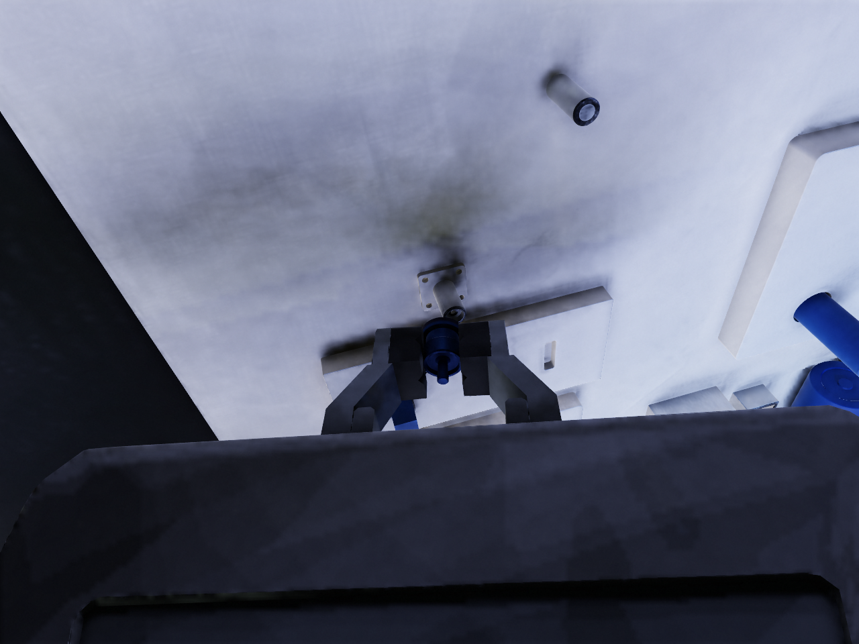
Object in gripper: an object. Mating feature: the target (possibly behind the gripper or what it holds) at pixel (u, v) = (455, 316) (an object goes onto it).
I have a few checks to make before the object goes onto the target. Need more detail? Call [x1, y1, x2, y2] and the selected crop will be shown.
[360, 270, 500, 410]
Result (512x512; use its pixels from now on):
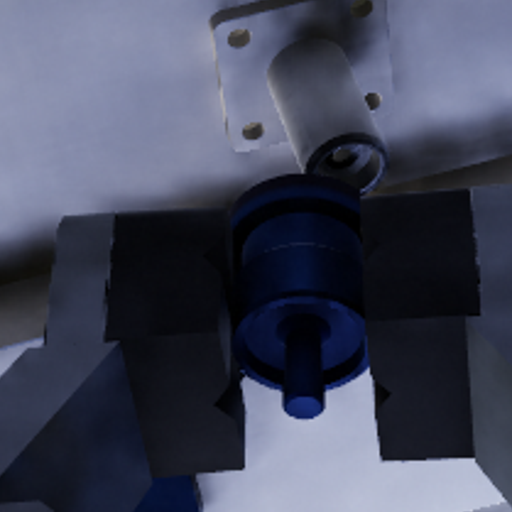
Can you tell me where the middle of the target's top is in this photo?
(348, 170)
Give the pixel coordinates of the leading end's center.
(302, 227)
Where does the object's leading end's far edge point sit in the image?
(323, 279)
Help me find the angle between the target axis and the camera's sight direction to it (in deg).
45°
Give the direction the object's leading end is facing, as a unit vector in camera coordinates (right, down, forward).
[0.01, -0.68, 0.73]
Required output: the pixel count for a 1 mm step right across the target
10.6
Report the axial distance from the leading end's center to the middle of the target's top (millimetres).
6 mm
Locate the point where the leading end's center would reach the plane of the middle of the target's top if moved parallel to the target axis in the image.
(284, 181)
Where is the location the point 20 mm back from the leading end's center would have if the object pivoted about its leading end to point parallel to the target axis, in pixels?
(363, 386)
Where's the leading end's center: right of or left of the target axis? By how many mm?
left, 6 mm
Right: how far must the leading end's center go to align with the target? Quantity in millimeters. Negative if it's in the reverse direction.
6
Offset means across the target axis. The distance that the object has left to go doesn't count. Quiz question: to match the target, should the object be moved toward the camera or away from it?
Away from it
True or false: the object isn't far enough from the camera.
True
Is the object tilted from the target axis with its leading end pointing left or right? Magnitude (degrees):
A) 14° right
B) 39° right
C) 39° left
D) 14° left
A
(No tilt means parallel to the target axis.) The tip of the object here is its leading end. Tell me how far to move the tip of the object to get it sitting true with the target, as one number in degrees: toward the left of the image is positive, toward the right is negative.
14°
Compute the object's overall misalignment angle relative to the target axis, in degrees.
15°
